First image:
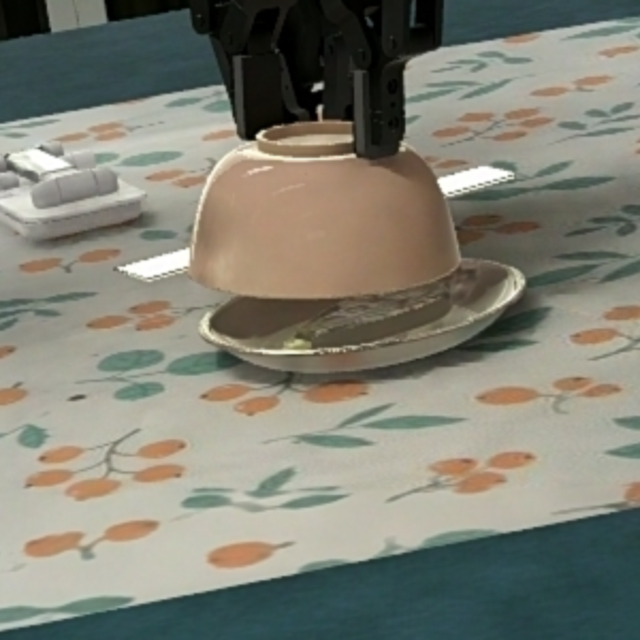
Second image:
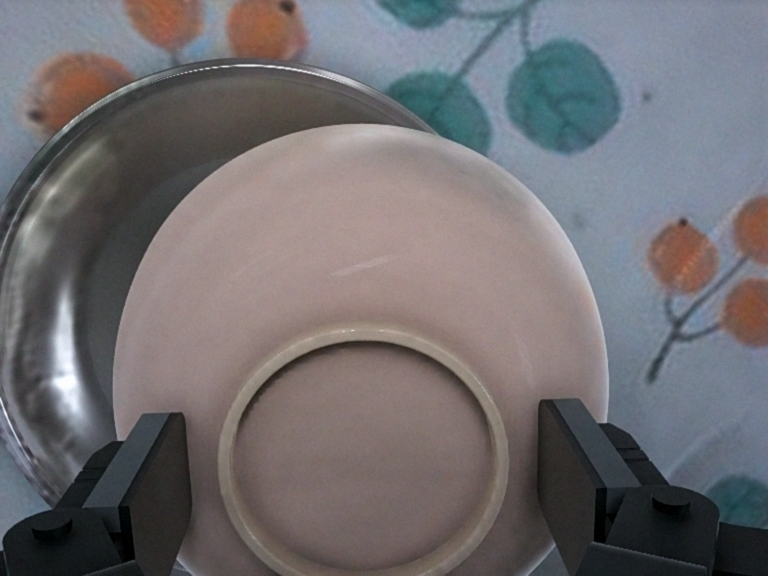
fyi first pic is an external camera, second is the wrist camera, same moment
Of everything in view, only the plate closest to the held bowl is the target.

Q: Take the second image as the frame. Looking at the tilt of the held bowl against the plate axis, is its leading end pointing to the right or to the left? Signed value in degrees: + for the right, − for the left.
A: 3
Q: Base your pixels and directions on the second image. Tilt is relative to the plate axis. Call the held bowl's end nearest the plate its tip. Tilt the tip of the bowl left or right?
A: Left
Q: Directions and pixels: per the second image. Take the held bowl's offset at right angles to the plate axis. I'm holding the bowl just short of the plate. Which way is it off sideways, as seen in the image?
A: Right.
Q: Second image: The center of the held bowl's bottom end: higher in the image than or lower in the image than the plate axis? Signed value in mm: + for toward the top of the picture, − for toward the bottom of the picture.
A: -5.5
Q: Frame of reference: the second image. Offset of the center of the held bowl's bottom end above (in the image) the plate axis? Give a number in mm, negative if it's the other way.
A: -5.5
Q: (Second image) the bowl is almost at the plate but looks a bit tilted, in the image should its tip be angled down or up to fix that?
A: its tip should be angled down.
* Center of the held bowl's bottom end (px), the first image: (324, 266)
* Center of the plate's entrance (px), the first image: (362, 302)
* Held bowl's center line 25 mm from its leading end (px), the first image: (321, 210)
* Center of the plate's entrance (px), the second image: (255, 336)
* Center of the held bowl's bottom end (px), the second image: (362, 365)
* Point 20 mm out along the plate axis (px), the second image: (249, 353)
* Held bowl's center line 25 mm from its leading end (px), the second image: (363, 401)
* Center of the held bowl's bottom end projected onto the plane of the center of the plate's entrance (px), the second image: (359, 354)
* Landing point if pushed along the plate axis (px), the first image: (328, 292)
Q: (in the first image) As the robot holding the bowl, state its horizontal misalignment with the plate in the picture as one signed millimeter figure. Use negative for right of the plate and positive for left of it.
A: +13.9 mm
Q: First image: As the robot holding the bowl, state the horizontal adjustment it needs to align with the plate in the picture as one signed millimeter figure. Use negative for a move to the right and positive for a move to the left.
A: -13.9 mm
